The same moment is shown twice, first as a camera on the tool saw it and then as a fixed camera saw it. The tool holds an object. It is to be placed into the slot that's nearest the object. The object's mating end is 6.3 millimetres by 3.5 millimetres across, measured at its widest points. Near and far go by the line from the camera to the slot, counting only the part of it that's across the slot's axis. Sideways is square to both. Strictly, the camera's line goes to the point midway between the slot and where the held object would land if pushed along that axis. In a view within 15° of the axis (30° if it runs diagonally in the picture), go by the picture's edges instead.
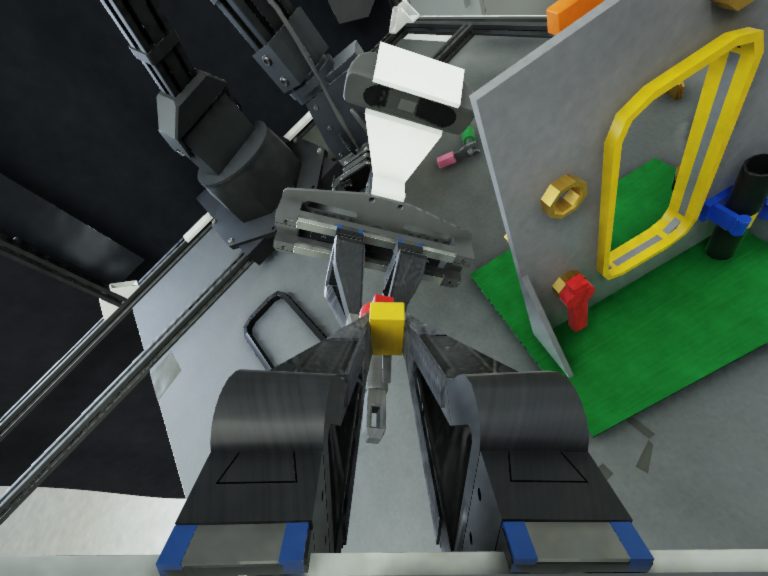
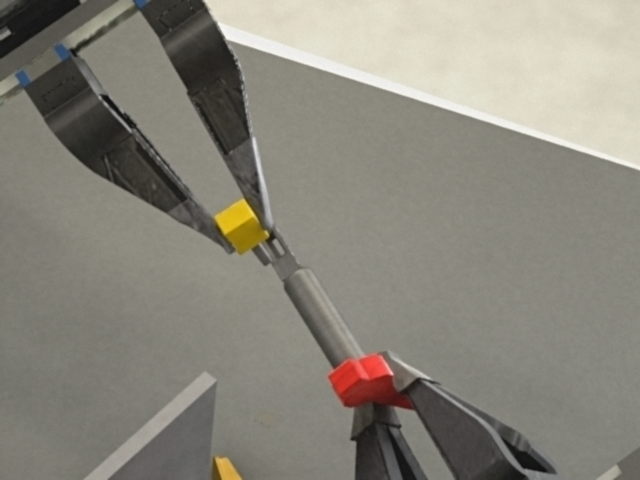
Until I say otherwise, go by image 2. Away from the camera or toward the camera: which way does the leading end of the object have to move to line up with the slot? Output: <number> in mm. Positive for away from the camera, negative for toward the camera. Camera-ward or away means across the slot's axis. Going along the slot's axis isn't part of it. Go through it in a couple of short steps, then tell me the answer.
Image 2: leading end at (266, 260), slot at (273, 245)
Image 1: leading end at (386, 379), slot at (376, 415)
Let g be the gap along the axis, d the offset away from image 2's camera, and s the offset downward in image 2
s ≈ 5.8 mm
In image 2 it looks 0.7 mm out along the axis: 0.46 g + 0.89 d - 0.01 s = 0.7
In image 1 it looks 14.9 mm out along the axis: 0.46 g - 0.37 d + 0.81 s = 14.9
Solving: g = 16.1 mm, d = -7.5 mm
Answer: 7.5
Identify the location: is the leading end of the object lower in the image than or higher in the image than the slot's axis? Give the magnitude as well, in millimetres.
lower, 5.8 mm
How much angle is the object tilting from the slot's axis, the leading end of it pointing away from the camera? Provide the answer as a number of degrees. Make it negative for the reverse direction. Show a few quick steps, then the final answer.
Leading end at (266, 260)
30 mm back along its center line: (246, 233)
If it were straight, that would be at (227, 248)
The difference has a component of 11.7 px toward the camera
At about 2.6 px/mm, that's 11.7 / 2.6 = 4.5 mm
Its rear end leans asin(4.5 / 30) = 9° that way, so its leading end points away from the camera
Answer: 9
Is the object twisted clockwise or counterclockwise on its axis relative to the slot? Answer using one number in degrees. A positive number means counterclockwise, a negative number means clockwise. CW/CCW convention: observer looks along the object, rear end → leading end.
0
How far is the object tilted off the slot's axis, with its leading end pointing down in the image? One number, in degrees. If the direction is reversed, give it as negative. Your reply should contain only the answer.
13
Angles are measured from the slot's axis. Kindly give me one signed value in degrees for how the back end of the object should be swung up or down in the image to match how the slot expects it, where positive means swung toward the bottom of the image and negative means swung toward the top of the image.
+13°
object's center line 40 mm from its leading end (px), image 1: (387, 324)
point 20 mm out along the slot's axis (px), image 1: (388, 395)
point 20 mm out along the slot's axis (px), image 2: (248, 237)
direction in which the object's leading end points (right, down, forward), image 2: [0.20, 0.31, 0.93]
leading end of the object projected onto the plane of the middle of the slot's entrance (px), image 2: (285, 266)
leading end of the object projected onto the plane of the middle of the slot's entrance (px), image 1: (377, 396)
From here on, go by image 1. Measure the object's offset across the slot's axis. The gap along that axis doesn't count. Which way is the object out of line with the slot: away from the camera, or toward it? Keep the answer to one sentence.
It is out of line away from the camera.
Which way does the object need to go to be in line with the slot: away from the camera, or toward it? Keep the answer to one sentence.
It needs to go toward the camera.
